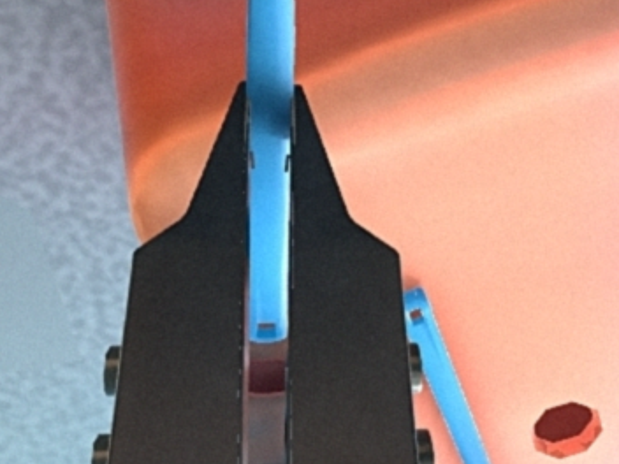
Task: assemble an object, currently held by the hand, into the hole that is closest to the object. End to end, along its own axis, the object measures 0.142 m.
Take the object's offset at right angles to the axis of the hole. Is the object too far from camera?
Yes

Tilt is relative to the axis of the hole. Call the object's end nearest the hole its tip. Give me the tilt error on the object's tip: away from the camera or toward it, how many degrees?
Away from the camera, 20°
